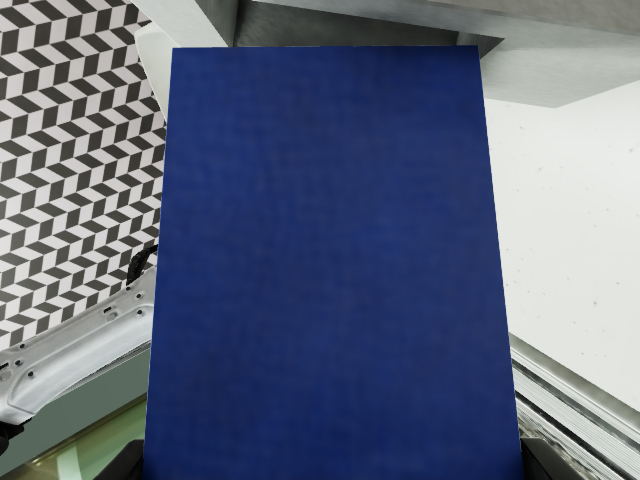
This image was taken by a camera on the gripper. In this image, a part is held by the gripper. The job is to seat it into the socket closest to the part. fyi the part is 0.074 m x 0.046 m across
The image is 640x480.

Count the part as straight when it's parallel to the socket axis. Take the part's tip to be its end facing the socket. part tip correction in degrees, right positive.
9
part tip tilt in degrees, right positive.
-9
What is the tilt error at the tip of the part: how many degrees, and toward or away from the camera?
20° away from the camera
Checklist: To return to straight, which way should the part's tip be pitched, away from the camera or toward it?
The tip should be pitched 20° toward the camera.
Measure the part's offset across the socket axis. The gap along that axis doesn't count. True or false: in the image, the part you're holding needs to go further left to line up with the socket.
False
